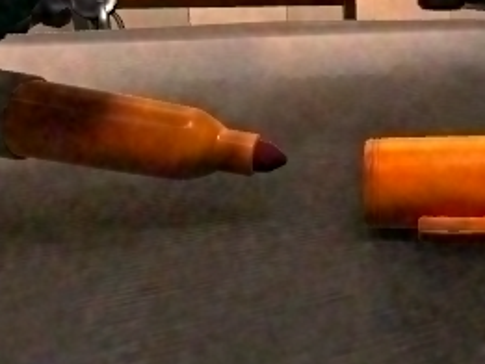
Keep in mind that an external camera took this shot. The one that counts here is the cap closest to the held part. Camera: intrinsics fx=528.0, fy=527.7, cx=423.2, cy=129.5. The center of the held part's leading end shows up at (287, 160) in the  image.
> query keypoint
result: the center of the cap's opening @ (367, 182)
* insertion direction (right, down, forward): [1.00, -0.01, 0.02]
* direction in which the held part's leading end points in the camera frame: [0.98, 0.17, 0.09]
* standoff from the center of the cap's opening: 12.0 mm
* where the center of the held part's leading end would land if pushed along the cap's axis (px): (367, 159)
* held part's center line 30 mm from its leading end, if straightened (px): (84, 163)
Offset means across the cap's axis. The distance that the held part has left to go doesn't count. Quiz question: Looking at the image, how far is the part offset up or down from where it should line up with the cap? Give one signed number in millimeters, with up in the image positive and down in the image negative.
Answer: +3.5 mm
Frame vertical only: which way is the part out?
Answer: Toward the top
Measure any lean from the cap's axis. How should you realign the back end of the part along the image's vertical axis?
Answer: Tilt it down
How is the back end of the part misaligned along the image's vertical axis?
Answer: Tilted up
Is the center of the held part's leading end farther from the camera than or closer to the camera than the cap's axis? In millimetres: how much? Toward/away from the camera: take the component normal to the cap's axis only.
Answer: Unclear from this view: somewhere between 7.0 mm closer and 6.0 mm farther. I'd look again from closer, or from another side.
